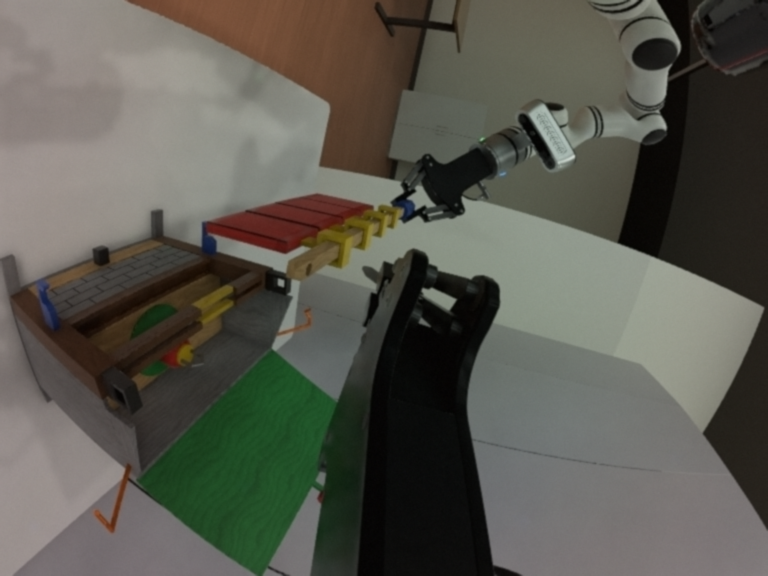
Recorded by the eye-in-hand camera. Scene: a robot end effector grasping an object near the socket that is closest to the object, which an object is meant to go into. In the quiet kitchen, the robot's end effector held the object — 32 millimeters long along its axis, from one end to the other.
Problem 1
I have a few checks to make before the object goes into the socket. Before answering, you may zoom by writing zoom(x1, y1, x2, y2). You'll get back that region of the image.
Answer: zoom(270, 190, 390, 310)
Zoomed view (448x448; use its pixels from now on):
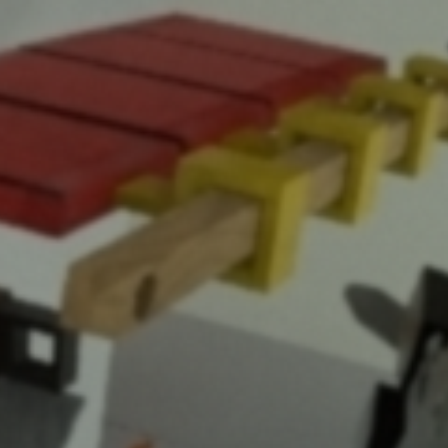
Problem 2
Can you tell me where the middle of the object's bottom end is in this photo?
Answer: (347, 289)
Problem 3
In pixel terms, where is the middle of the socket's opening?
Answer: (144, 296)
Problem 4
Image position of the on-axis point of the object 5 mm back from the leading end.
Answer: (374, 309)
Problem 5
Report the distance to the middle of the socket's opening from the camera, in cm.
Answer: 17.5 cm
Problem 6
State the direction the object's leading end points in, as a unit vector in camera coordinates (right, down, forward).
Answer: [-0.72, -0.54, 0.43]
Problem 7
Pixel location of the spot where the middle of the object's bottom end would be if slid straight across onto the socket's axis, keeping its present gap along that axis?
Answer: (328, 347)
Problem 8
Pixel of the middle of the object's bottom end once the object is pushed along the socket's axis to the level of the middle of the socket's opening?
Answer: (163, 240)
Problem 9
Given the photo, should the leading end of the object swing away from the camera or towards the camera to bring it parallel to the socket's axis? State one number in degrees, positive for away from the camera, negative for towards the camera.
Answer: -18
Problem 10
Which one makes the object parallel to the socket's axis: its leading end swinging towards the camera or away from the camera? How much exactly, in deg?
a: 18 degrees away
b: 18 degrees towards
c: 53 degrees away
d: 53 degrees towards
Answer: b
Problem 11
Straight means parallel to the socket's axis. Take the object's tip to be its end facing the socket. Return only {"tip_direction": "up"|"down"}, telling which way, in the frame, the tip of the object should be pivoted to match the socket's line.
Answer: {"tip_direction": "down"}
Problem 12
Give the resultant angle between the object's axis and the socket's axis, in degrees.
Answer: 26
